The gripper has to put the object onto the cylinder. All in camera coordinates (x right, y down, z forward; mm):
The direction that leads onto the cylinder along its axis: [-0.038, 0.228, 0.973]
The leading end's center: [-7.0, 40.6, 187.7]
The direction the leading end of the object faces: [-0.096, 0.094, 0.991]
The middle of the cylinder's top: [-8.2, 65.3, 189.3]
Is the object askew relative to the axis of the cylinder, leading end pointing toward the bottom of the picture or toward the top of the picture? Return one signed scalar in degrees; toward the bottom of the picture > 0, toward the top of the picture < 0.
-7.8
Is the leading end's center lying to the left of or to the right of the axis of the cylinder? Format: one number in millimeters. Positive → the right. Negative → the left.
0.9
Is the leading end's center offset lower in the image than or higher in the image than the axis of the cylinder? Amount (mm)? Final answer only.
higher, 23.7 mm
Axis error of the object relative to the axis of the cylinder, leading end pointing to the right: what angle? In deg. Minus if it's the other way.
-3.4
